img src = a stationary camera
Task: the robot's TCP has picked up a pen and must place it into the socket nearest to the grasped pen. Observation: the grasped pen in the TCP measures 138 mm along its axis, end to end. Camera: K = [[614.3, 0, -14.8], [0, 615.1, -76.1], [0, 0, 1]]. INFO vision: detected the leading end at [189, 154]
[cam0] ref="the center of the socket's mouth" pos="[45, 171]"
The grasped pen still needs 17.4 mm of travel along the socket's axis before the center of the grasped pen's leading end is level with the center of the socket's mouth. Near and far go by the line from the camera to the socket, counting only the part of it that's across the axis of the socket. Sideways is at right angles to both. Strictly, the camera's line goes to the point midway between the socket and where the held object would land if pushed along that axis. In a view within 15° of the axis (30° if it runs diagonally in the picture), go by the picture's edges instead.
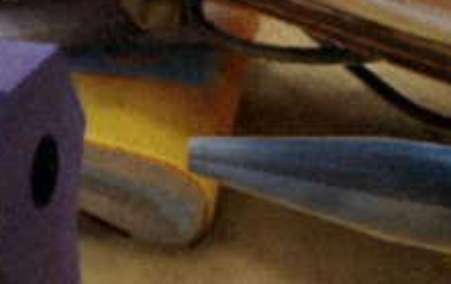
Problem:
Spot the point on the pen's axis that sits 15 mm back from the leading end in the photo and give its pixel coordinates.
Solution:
[334, 177]

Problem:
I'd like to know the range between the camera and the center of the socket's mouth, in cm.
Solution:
8.5 cm

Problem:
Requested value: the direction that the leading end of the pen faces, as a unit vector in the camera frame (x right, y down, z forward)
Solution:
[-0.88, 0.01, 0.47]

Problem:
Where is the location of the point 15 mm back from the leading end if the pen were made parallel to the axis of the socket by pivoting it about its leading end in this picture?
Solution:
[334, 176]

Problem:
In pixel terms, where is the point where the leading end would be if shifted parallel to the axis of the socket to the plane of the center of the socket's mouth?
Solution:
[53, 134]

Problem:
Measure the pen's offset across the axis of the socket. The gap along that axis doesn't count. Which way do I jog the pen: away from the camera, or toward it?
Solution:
toward

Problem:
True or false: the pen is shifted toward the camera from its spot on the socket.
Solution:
False
